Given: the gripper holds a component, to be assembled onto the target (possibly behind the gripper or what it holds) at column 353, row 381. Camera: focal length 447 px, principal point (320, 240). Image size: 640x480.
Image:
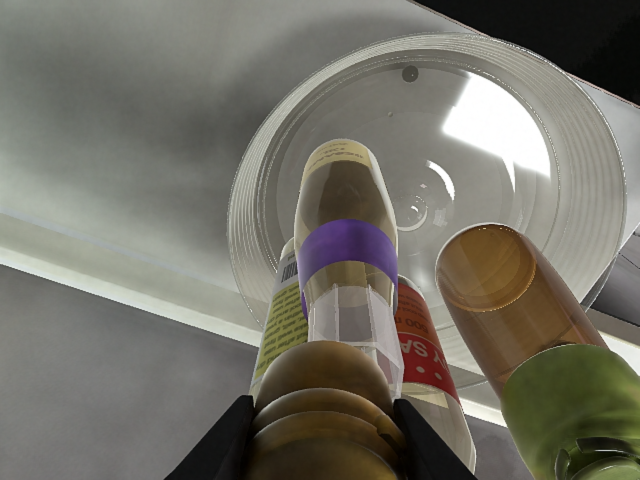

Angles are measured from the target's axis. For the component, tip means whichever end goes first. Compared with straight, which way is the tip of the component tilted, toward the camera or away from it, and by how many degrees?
Away from the camera, 8°

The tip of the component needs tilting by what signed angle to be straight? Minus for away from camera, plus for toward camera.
+8°

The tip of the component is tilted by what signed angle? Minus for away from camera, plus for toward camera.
-8°

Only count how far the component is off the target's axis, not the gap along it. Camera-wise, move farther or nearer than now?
Farther

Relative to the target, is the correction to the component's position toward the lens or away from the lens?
Away from the lens

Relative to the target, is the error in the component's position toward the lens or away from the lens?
Toward the lens

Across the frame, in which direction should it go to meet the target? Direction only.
right
